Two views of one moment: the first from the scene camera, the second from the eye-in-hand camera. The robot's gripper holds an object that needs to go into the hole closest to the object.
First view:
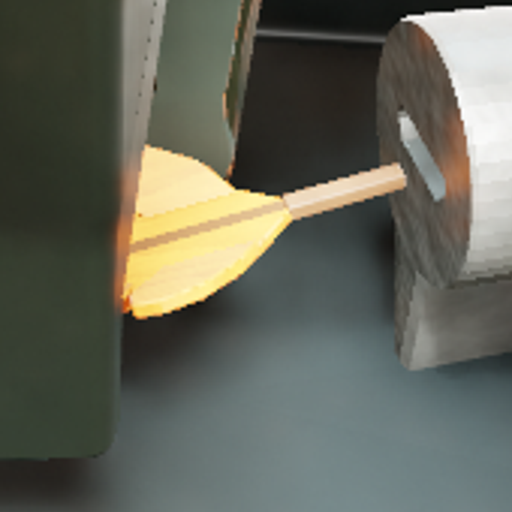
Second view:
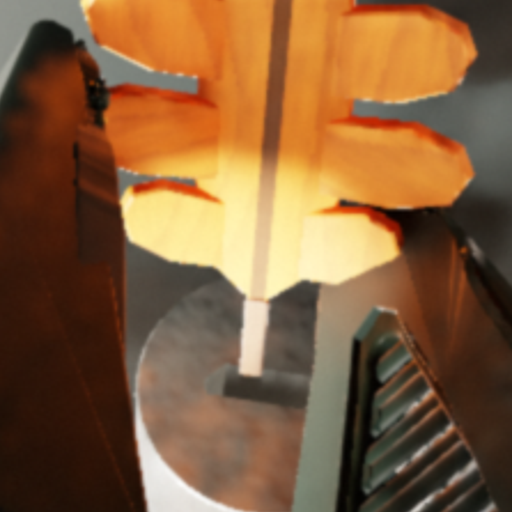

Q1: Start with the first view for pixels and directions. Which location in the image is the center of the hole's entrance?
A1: [420, 155]
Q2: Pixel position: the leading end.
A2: [402, 174]
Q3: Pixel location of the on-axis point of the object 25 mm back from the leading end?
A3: [171, 241]
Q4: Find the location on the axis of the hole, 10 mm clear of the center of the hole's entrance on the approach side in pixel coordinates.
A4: [331, 168]
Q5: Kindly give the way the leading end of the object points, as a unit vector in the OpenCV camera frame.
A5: [0.91, -0.29, 0.28]
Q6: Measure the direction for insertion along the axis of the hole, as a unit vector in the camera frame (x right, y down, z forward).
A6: [0.91, -0.17, 0.37]
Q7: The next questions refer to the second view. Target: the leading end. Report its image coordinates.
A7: [251, 369]
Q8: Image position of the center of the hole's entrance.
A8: [271, 387]
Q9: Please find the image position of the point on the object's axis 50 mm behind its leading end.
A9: [281, 26]
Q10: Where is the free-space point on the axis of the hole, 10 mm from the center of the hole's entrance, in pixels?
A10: [278, 343]
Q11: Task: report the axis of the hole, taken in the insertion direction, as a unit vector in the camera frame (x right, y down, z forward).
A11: [-0.06, 0.60, 0.80]
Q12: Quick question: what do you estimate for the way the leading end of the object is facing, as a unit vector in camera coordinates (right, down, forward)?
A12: [-0.06, 0.72, 0.69]
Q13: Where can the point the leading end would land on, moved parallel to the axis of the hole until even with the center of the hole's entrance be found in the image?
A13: [250, 381]
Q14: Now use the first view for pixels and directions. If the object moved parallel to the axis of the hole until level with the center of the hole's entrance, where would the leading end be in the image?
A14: [428, 171]
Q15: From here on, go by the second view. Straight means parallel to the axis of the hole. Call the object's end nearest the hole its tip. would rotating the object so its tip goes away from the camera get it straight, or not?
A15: yes
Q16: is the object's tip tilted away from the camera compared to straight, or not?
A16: no
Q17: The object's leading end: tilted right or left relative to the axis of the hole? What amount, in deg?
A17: right, 1°
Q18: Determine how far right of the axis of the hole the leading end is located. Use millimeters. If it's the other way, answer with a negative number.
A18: -2.4
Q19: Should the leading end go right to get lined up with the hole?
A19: yes
